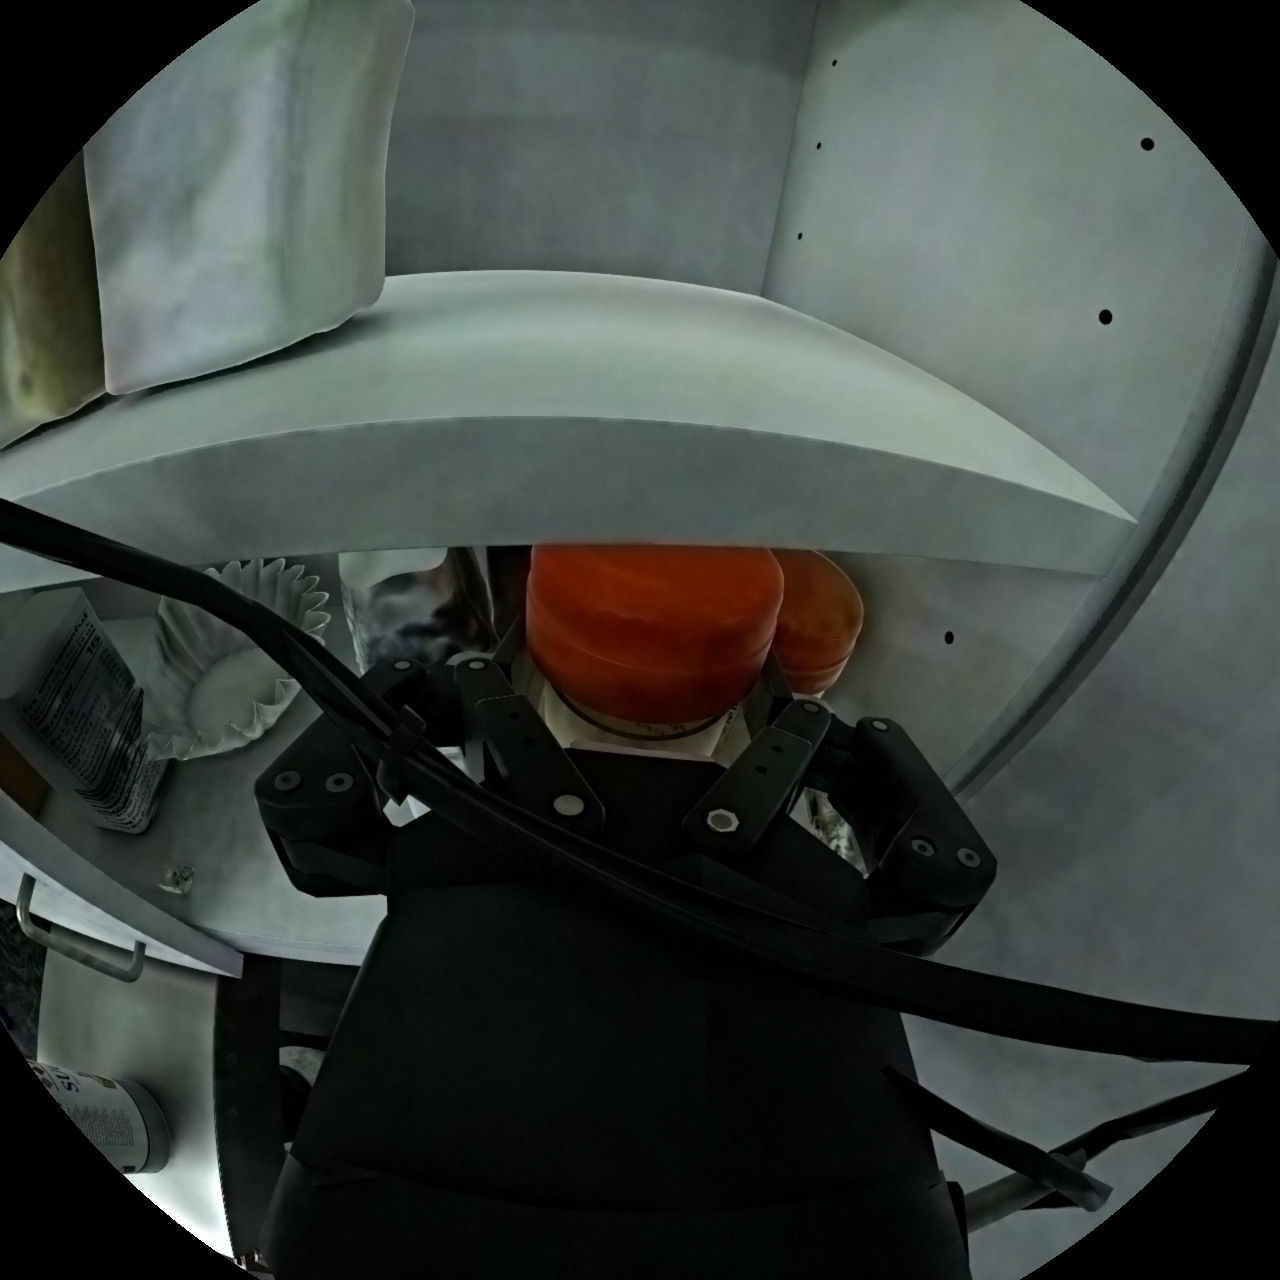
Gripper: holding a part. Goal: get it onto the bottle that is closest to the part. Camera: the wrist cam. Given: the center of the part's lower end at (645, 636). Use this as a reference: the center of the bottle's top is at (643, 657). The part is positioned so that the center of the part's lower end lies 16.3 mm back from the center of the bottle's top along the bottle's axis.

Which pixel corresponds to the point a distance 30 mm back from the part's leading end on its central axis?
(661, 551)

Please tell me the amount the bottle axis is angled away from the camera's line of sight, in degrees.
45°

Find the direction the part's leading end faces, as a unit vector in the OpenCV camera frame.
[-0.14, 0.79, 0.60]

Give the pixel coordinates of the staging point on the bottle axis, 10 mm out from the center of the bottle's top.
(647, 636)

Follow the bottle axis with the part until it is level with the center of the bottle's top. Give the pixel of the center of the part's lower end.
(638, 671)

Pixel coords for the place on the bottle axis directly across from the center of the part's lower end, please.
(649, 622)

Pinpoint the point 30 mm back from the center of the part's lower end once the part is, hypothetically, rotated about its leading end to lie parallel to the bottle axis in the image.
(660, 558)

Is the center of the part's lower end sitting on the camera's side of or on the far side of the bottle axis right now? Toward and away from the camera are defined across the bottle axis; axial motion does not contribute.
Camera's side

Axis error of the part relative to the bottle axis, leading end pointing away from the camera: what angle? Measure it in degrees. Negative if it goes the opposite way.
-7

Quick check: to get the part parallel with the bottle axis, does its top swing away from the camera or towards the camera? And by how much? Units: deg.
Towards, 7°
